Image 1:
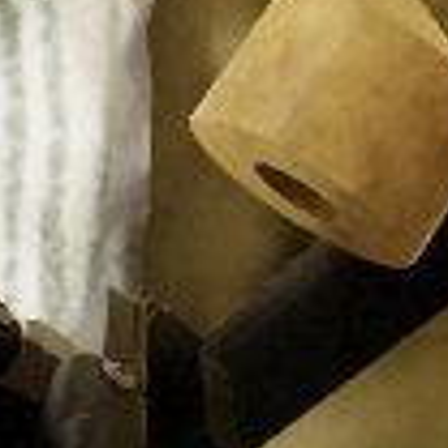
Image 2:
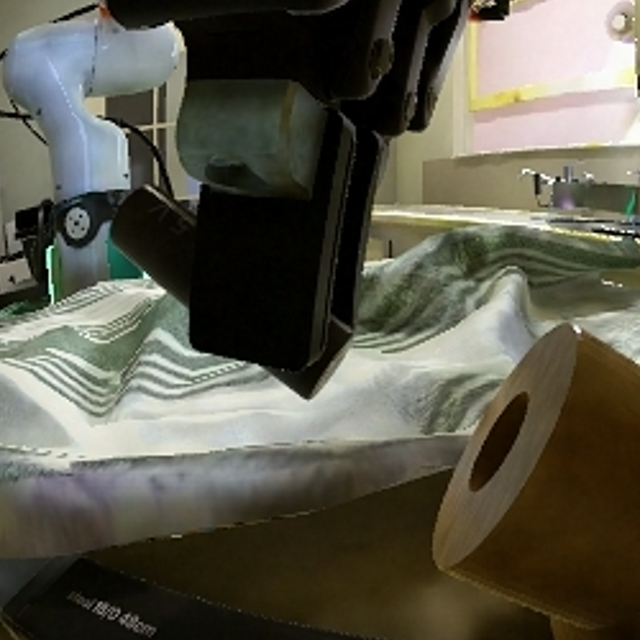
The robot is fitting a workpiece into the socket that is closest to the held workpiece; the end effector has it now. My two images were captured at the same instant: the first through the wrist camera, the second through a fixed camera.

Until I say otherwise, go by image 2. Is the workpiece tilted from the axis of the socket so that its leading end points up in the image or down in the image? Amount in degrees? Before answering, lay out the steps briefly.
Leading end at (335, 369)
50 mm back along its center line: (135, 215)
If it were straight, that would be at (123, 238)
The difference has a component of 25.9 px up in the image
At about 5.31 px/mm, that's 25.9 / 5.31 = 4.9 mm
Its back end leans asin(4.9 / 50) = 6° that way, so its leading end points down in the image
Final answer: 6° down
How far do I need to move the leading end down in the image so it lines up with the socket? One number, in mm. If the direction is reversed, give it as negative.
-2.6
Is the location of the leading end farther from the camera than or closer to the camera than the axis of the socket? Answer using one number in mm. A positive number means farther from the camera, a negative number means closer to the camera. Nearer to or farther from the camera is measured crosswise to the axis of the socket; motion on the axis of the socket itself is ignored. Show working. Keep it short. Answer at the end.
Image 2: leading end at (335, 369), socket at (497, 441)
Image 1: leading end at (172, 317), socket at (298, 194)
Let g be the gap along the axis, d the offset away from image 2's camera, and s the offset downward in image 2
s ≈ 2.6 mm
In image 2 it looks 29.0 mm out along the axis: 0.97 g + 0.24 d = 29.0
In image 1 it looks -6.0 mm across the axis (right is positive): -0.99 d + 0.13 s = -6.0
Solving: g = 28.3 mm, d = 6.4 mm
Final answer: 6.4
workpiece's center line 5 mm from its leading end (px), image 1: (155, 342)
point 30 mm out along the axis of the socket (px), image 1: (198, 345)
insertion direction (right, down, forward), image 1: [0.55, -0.82, 0.17]
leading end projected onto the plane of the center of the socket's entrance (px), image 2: (482, 451)
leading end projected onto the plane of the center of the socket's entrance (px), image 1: (266, 178)
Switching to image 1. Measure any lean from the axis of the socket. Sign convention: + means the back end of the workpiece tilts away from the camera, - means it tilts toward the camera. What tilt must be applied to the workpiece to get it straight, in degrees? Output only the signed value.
+6
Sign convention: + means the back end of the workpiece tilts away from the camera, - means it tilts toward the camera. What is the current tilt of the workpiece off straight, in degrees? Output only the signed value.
-6
